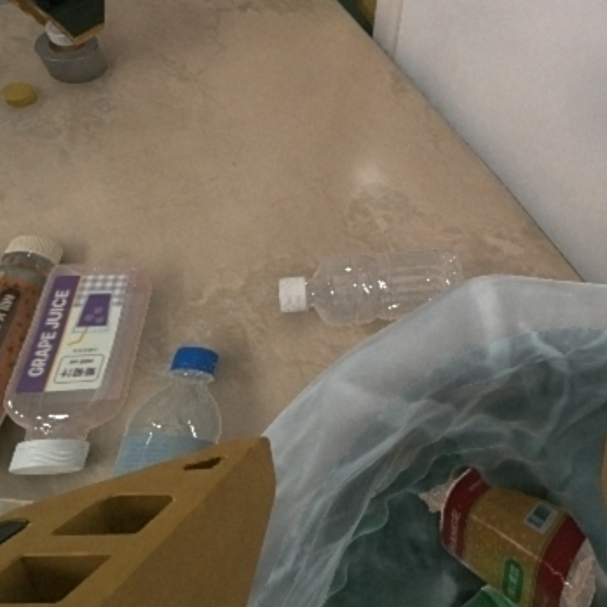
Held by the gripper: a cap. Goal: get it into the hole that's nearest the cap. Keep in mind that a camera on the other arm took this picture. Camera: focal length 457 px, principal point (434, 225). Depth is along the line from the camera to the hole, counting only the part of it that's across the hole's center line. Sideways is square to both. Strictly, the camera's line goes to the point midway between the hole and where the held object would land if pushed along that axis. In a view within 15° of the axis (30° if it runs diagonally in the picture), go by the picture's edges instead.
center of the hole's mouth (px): (66, 43)
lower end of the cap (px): (66, 36)
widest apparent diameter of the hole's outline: 36 px
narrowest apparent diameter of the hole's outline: 19 px
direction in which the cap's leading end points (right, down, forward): [-0.24, 0.49, 0.84]
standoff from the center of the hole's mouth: 8.9 mm
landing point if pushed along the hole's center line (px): (70, 43)
